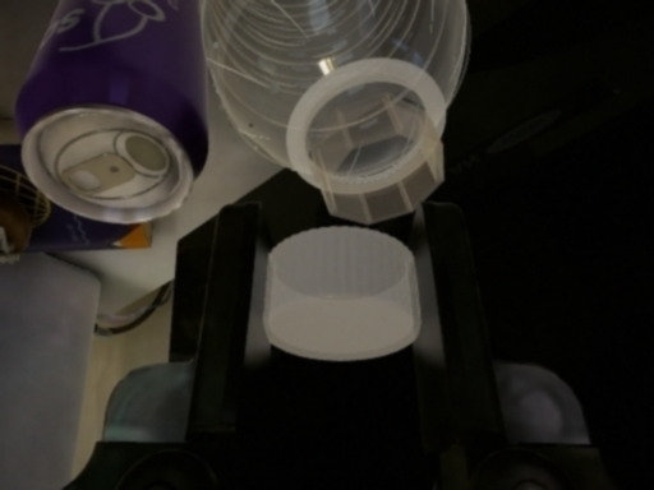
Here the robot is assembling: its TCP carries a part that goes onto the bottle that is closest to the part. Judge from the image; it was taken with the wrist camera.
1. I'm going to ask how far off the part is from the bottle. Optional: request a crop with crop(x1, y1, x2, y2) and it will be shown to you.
crop(190, 30, 560, 400)
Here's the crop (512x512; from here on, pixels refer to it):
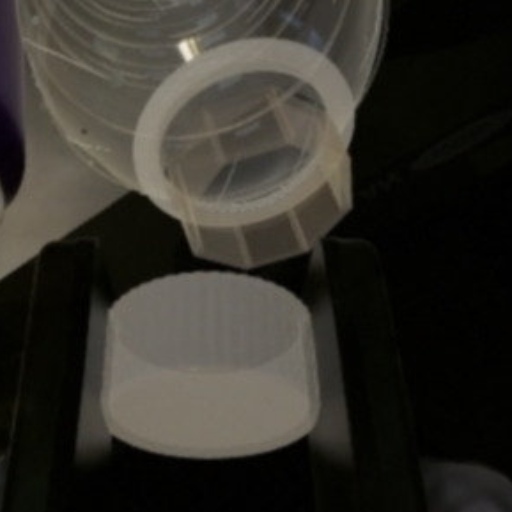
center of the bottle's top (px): [268, 210]
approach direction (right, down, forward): [-0.17, -0.79, 0.59]
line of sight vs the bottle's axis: 48°
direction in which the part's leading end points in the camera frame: [0.01, -0.82, 0.57]
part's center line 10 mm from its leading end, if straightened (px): [222, 395]
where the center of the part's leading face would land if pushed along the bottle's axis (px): [197, 288]
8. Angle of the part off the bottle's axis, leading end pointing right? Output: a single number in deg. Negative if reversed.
11
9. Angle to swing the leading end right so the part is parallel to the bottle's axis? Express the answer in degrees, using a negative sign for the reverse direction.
-11
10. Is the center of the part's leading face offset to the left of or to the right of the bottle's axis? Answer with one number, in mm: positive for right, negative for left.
-12.4
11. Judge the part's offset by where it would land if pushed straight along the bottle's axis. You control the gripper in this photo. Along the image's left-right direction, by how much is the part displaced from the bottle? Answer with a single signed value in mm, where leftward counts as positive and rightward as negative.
+12.4 mm
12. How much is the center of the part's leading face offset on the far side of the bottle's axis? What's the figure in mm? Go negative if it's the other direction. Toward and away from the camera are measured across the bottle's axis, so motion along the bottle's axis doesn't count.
12.1
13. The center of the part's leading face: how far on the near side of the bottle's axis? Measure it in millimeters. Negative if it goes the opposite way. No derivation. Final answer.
-12.1
